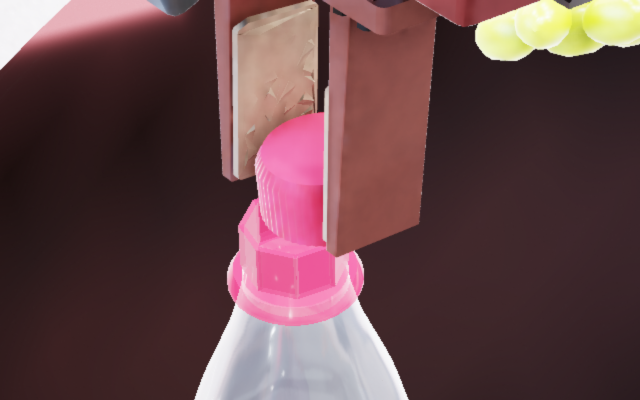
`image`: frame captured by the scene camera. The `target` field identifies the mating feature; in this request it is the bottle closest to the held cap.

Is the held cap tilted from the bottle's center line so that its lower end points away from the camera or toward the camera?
Toward

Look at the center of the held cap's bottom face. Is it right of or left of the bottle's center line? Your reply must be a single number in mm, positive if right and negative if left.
7.9

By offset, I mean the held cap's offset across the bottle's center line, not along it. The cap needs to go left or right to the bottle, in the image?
Left

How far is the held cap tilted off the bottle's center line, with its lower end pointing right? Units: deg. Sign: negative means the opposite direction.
3

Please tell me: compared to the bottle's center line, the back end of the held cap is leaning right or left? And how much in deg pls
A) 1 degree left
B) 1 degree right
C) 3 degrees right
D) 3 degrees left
D

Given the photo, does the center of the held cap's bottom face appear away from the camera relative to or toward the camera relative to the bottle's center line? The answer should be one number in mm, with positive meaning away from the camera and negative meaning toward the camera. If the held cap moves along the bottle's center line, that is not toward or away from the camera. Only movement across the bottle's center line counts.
-1.6
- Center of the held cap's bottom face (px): (327, 204)
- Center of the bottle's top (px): (293, 222)
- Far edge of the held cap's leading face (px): (325, 164)
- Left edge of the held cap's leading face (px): (260, 210)
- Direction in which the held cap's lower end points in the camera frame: [0.09, 0.79, 0.61]
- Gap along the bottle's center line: 6.4 mm
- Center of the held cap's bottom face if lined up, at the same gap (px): (292, 201)
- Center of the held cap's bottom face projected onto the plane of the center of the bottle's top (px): (327, 225)
